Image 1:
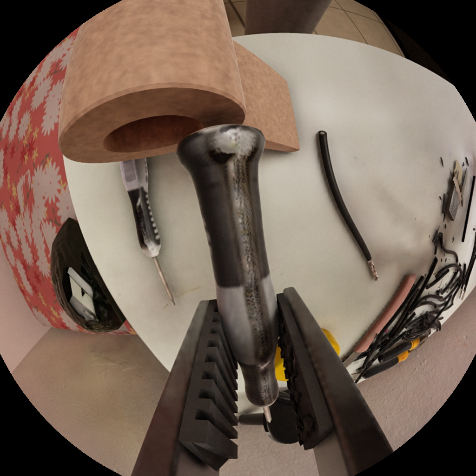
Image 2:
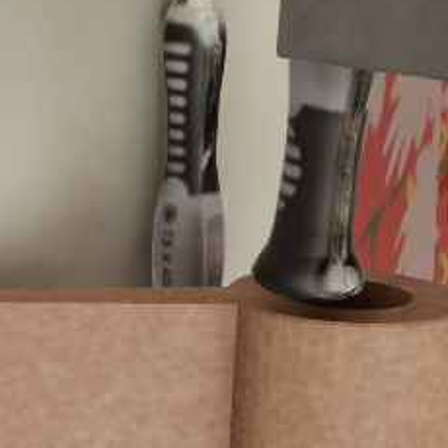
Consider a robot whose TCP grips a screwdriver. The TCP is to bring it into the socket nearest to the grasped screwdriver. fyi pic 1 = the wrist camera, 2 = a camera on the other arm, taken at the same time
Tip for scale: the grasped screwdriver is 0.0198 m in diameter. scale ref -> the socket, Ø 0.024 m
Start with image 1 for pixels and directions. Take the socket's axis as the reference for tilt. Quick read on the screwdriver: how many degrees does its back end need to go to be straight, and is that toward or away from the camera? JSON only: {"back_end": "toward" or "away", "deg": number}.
{"back_end": "away", "deg": 4}
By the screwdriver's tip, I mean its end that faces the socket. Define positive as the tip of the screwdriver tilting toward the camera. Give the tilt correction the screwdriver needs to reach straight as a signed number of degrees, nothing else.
4
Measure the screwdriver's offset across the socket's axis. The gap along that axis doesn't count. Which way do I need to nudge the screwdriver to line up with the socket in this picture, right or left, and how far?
Left, 15 mm
